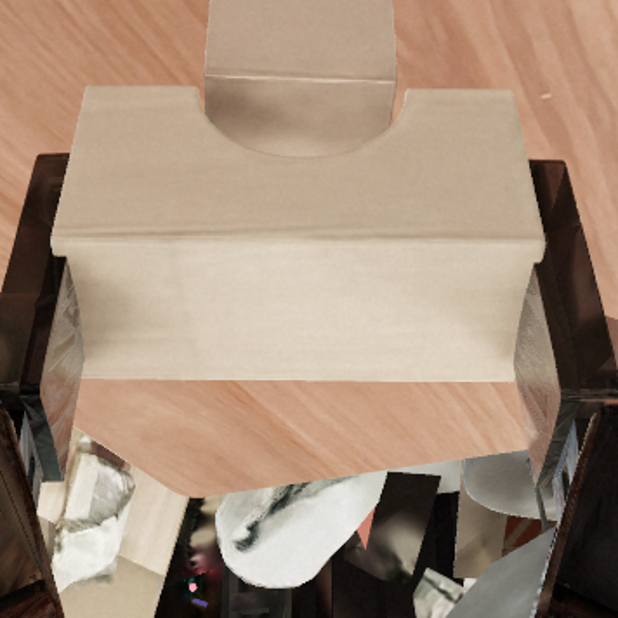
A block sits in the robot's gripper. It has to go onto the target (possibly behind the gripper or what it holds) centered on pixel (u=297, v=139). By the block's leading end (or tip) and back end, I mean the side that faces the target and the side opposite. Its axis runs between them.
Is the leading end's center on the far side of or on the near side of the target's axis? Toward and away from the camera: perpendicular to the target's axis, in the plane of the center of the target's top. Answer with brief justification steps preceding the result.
Leading end at [298, 157], target at [297, 139]
Gap along the axis ≈ 6.7 mm
Pushed straight on, it lands at [299, 121]
Its miss has a component of 18.0 px to the near side
Scale that way ≈ 3.74 px/mm
Offset = 18.0 / 3.74 = 4.8 mm
Answer: Near side
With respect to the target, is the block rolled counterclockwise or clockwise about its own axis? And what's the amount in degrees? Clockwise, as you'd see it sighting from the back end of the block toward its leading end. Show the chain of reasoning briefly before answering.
Across its leading end, its midline runs from [95, 155] to [500, 159]
Matched to the target, that would run from [95, 152] to [500, 163]
So it's rolled about 1° counterclockwise
Answer: 1 degree counterclockwise
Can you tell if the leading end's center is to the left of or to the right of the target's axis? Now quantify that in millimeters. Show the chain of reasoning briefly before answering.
Leading end at [298, 157], target at [297, 139]
Gap along the axis ≈ 6.7 mm
Pushed straight on, it lands at [299, 121]
Its miss has a component of 1.7 px right
Scale that way ≈ 6.4 px/mm
Offset = 1.7 / 6.4 = 0.3 mm
Answer: 0.3 mm right
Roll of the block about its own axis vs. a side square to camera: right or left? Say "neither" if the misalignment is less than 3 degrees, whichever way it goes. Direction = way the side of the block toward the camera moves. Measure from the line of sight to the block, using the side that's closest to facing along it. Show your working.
Across its leading end, its midline runs from [95, 155] to [500, 159]
Square to the camera, that would run from [96, 156] to [500, 158]
So it's rolled about 0°
Answer: neither
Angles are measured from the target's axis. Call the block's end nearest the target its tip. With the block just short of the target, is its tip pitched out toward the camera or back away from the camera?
Back away from the camera
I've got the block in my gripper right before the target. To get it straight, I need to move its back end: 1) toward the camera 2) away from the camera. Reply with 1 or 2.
2
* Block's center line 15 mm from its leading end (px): [298, 234]
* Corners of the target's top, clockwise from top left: [200, 77], [400, 82], [381, 193], [206, 189]
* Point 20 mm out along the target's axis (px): [296, 252]
